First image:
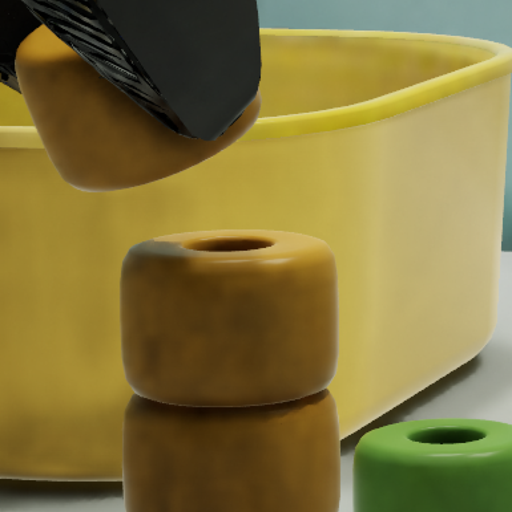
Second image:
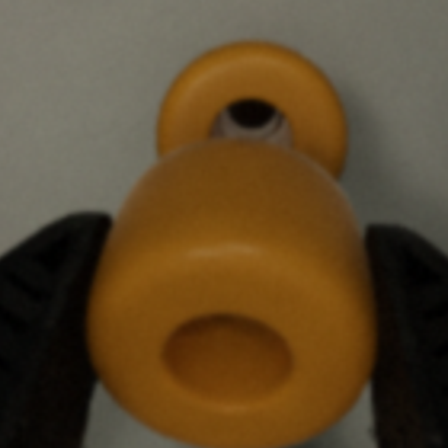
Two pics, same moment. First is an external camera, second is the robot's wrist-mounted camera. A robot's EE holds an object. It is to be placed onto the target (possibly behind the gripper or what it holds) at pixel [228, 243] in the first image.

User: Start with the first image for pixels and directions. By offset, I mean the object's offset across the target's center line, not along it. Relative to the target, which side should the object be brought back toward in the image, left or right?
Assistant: Right
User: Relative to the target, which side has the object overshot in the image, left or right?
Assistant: Left
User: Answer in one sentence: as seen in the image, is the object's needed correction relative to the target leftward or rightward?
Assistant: Its needed correction is rightward.
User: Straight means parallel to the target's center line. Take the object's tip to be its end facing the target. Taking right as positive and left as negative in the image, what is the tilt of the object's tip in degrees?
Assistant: 19.4°
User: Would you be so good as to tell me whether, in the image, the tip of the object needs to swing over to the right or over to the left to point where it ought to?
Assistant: It needs to swing 19.4° over to the left.
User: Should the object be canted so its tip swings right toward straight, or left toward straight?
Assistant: Left
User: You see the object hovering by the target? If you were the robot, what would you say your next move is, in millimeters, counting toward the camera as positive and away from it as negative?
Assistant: -3.1 mm
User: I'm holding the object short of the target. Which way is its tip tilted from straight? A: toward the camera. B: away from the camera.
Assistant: B
